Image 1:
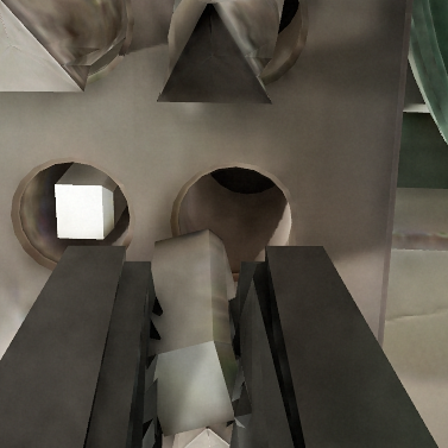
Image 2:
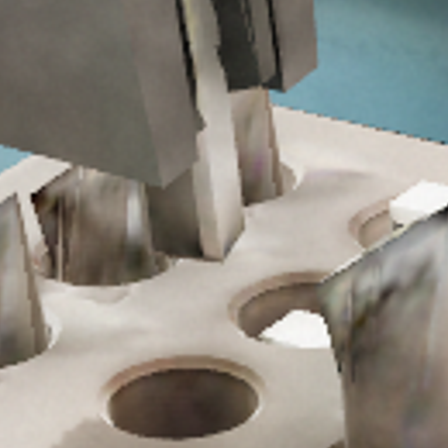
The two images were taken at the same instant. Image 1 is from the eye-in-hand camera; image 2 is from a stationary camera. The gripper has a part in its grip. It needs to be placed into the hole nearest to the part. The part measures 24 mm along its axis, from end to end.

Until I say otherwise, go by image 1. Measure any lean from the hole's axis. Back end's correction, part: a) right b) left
b
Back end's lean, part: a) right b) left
a
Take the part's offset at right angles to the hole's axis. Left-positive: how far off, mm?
2.8 mm
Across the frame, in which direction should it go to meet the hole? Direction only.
right
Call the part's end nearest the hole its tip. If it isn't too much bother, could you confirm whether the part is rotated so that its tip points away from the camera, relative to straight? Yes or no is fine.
Yes
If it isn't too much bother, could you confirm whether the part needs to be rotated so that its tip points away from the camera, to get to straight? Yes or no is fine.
No
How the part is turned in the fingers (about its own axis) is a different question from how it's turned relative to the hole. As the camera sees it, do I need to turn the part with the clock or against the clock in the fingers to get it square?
with
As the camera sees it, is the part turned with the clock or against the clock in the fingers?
against
